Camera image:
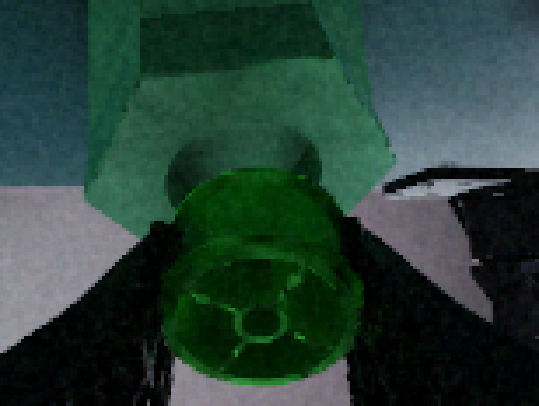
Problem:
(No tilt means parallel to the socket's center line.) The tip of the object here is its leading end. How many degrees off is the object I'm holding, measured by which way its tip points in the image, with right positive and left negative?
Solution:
6°
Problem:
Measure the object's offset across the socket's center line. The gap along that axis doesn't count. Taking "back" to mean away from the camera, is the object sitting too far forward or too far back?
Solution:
too far forward
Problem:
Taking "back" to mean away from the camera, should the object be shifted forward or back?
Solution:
back
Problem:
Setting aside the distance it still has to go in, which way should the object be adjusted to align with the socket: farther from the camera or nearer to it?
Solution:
Farther
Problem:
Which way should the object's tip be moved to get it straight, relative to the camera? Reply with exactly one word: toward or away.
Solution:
toward
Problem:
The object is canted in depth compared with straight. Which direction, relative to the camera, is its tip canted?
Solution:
Away from the camera
